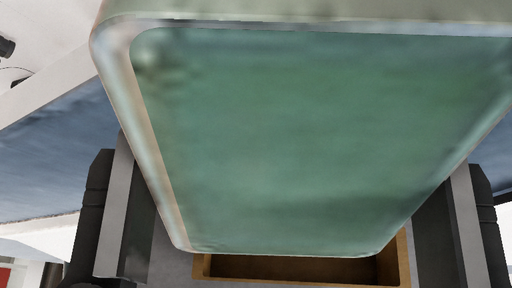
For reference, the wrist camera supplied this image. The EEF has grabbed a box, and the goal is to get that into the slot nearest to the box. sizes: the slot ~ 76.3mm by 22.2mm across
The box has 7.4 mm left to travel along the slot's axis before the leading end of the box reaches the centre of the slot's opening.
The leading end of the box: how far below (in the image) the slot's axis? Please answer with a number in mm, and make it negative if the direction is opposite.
-6.9
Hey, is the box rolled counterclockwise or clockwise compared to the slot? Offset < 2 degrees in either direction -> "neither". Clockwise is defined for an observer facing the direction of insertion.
neither
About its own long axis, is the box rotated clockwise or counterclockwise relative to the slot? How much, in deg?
1 degree counterclockwise
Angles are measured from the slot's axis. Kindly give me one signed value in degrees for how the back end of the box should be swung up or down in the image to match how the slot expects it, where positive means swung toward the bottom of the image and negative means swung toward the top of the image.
+9°
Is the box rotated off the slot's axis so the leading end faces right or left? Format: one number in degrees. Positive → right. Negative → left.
0
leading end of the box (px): (275, 230)
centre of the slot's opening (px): (301, 252)
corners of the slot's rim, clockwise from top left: (207, 219), (395, 228), (400, 286), (202, 276)
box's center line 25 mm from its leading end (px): (280, 203)
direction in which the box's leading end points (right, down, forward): [-0.03, 0.54, 0.84]
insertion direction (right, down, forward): [-0.02, 0.40, 0.92]
